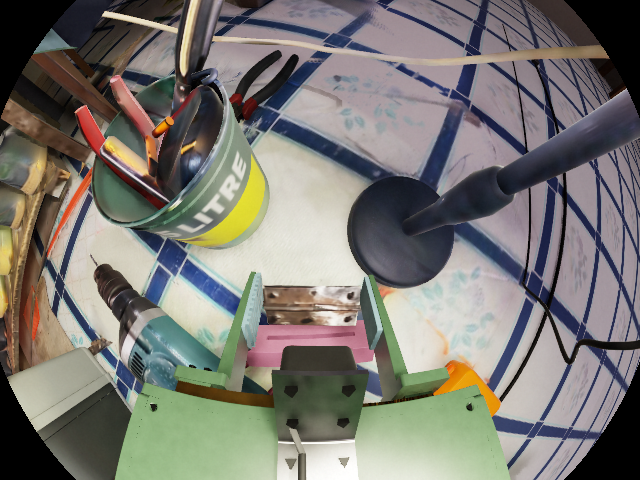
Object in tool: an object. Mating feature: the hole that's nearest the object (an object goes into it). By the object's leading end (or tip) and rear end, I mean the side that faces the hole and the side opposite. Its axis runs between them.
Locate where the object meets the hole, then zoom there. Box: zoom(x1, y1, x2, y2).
zoom(230, 250, 390, 410)
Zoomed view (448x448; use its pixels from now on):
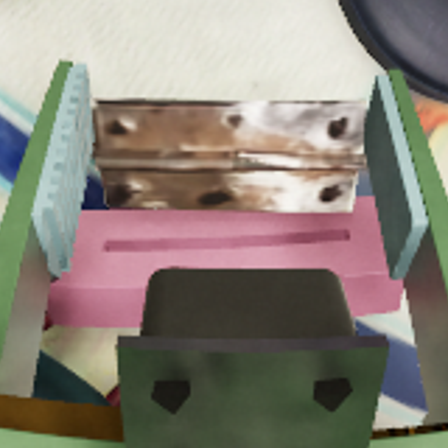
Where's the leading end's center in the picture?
[230, 210]
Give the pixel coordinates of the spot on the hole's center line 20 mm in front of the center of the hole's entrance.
[220, 195]
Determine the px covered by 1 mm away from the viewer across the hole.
2.4
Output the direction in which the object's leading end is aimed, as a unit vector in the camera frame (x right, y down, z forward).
[-0.06, 0.90, 0.43]
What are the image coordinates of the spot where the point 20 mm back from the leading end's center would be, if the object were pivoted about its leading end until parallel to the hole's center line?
[225, 158]
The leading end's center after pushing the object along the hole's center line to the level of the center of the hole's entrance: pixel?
[233, 244]
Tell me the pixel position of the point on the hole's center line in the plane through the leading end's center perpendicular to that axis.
[221, 208]
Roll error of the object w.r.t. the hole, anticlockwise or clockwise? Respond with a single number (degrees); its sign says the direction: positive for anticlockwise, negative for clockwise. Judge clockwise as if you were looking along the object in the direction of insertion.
0
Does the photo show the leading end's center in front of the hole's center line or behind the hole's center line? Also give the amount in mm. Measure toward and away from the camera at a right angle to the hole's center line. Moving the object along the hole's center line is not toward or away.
1.2 mm in front
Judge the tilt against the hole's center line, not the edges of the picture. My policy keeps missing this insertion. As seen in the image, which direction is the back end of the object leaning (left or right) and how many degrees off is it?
Right, 6 degrees
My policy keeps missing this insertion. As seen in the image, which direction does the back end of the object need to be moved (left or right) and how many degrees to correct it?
Left, 6 degrees
